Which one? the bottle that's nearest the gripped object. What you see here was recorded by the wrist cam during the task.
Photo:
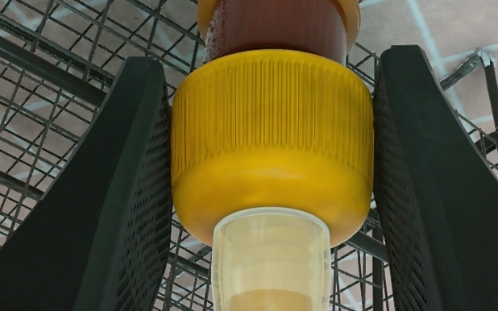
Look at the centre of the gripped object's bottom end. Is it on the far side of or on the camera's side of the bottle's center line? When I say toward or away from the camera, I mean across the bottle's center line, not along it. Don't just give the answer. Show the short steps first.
Leading end at (272, 108), bottle at (271, 94)
Gap along the axis ≈ 5.0 mm
Pushed straight on, it lands at (273, 86)
Its miss has a component of 8.2 px towards the camera
Scale that way ≈ 4.1 px/mm
Offset = 8.2 / 4.1 = 2.0 mm
=> camera's side

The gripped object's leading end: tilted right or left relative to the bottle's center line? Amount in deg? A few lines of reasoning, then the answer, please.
Leading end at (272, 108)
30 mm back along its center line: (273, 286)
If it were straight, that would be at (259, 270)
The difference has a component of 14.7 px right
At about 7.22 px/mm, that's 14.7 / 7.22 = 2.0 mm
Its tail end leans asin(2.0 / 30) = 4° that way, so its leading end points left
=> left, 4 degrees

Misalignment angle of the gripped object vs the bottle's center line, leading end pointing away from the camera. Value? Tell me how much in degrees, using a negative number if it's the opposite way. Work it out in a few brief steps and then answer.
If it were straight, the gripped object would be seen about 48° from end-on
It's seen about 57° from end-on
Its tail end leans 57 - 48 = 9° away from the camera, so its leading end points towards the camera
=> -9
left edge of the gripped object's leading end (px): (172, 105)
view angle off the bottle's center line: 47 degrees
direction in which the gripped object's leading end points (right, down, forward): [0.02, -0.80, 0.60]
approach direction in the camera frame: [0.09, -0.69, 0.72]
